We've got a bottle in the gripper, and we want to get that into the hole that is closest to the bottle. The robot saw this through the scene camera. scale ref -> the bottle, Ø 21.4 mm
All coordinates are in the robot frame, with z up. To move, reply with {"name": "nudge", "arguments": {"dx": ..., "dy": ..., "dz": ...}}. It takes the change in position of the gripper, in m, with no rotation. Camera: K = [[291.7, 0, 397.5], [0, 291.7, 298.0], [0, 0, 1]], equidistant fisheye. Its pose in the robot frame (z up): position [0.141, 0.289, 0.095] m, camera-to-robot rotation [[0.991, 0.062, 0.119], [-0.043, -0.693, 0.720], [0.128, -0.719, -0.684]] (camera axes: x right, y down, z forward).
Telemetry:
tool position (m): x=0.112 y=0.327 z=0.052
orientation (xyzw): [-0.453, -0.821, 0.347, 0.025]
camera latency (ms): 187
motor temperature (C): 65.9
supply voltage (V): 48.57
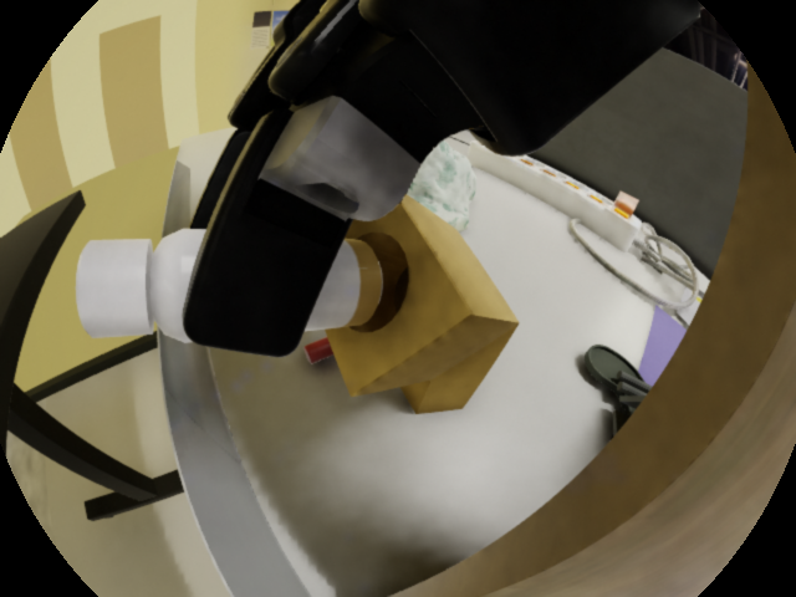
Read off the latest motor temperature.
65.9 C
